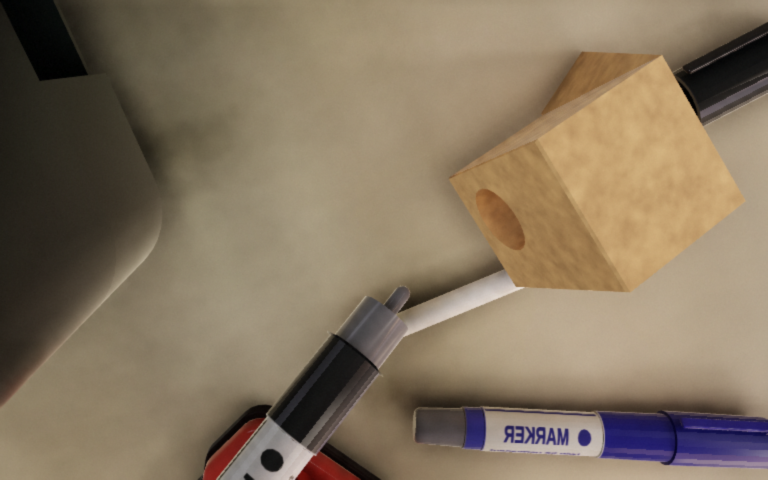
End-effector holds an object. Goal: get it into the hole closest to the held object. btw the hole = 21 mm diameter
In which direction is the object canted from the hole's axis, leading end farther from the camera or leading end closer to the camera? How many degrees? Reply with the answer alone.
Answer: Farther, 1°

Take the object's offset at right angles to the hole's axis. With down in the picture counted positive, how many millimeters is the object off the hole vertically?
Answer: 0.6 mm

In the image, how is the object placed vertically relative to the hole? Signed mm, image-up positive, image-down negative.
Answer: -0.6 mm

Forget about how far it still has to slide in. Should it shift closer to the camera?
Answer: Yes

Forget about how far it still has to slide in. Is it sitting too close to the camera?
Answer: No
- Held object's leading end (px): (407, 287)
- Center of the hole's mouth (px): (499, 219)
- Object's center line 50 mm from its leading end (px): (293, 431)
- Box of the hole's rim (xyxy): [475, 188, 524, 250]
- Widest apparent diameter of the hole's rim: 73 px
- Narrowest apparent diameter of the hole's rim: 30 px
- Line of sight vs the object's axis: 77°
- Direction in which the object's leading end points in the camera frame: [0.61, -0.75, 0.26]
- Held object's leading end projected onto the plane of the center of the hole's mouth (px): (493, 226)
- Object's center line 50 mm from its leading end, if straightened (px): (258, 392)
